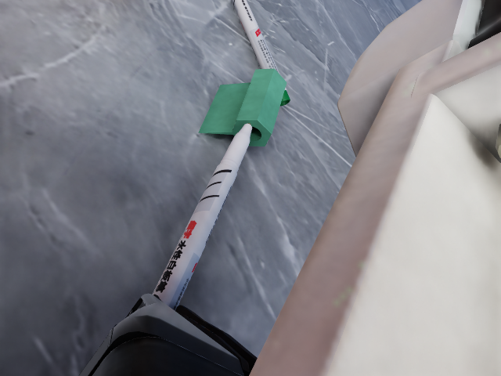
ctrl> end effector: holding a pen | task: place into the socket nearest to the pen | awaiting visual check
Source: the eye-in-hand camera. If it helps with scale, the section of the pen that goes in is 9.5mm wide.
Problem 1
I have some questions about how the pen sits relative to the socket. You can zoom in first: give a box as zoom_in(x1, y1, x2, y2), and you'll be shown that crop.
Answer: zoom_in(180, 80, 290, 190)
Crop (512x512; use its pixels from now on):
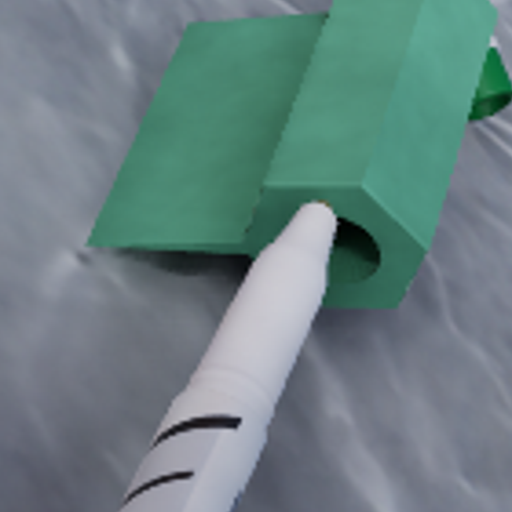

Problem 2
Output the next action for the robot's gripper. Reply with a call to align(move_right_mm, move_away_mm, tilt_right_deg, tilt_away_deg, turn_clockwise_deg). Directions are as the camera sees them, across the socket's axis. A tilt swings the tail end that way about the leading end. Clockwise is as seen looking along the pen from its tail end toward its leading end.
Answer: align(2.4, 7.4, 5, 1, 0)

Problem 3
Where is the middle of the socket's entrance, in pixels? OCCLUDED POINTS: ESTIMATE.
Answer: (332, 249)

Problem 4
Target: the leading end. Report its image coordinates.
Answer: (325, 202)

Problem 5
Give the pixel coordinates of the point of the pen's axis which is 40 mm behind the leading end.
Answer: (191, 481)

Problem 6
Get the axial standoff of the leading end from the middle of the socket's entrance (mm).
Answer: 0 mm

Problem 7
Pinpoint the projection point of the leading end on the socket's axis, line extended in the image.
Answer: (331, 252)

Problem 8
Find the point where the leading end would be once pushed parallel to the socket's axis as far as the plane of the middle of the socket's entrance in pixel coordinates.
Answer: (326, 199)
